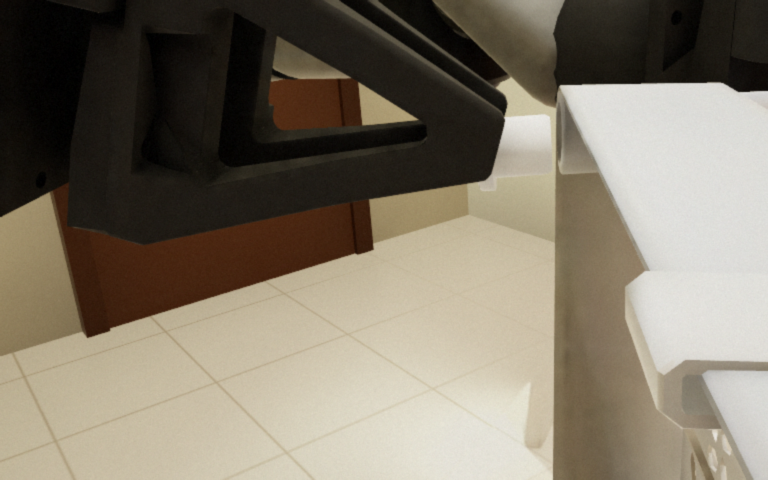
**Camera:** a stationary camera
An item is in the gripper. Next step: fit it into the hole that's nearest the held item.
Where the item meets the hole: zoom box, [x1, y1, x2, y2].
[460, 80, 600, 220]
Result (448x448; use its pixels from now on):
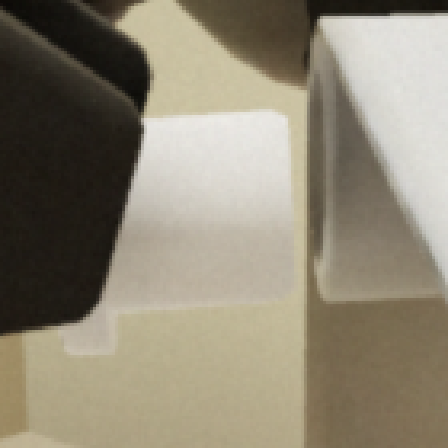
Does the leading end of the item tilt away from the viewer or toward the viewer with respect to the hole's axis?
toward
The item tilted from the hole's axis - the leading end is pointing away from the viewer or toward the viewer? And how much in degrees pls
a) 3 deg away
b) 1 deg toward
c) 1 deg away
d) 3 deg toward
d
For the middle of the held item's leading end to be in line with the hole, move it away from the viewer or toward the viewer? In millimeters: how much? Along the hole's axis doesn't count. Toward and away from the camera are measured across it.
Hard to tell from this view: somewhere between 1.0 mm away and 14.0 mm away. I'd look again from closer, or from another side.
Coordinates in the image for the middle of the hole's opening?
(319, 168)
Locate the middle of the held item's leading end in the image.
(291, 205)
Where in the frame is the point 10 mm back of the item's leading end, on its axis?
(143, 215)
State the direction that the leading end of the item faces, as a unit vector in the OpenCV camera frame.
[0.98, -0.05, -0.21]
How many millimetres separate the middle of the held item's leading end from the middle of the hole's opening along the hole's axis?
2.2 mm
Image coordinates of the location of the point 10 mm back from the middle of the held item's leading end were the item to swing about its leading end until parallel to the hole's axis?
(143, 212)
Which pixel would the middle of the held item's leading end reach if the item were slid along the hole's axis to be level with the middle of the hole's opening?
(324, 203)
